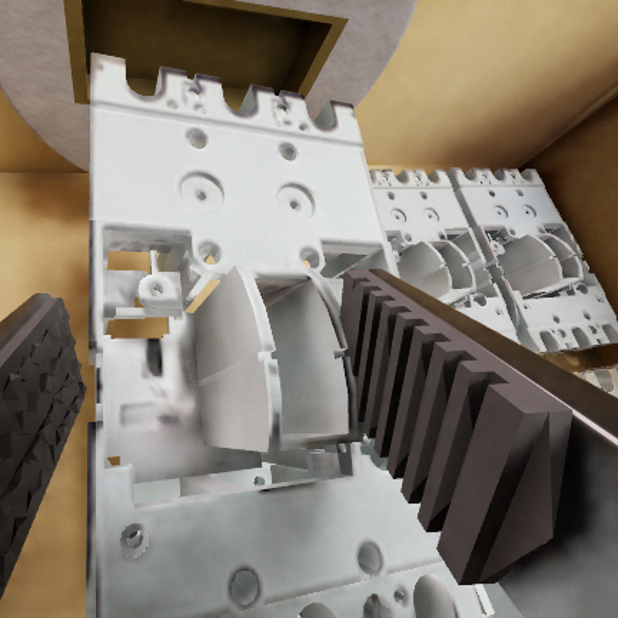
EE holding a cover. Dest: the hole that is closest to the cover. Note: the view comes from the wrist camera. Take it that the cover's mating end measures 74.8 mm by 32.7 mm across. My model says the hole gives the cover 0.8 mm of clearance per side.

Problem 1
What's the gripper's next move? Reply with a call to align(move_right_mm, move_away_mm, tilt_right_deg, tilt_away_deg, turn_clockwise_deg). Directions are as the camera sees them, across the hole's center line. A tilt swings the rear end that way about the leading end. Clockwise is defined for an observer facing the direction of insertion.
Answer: align(0.3, -0.6, 4, -1, -3)
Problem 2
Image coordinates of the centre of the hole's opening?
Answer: (204,63)
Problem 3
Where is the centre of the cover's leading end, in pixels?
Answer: (216,127)
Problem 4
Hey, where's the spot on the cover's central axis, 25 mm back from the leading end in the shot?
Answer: (224,196)
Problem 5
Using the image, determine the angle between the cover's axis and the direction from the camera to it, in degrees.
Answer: 46
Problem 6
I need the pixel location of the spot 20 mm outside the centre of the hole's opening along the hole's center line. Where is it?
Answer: (213,108)
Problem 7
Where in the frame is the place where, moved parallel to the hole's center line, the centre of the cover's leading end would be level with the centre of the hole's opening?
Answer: (203,65)
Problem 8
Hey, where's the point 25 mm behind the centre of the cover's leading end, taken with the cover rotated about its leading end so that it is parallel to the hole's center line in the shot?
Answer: (230,194)
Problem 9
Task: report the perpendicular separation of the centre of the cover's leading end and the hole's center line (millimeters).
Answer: 0.7
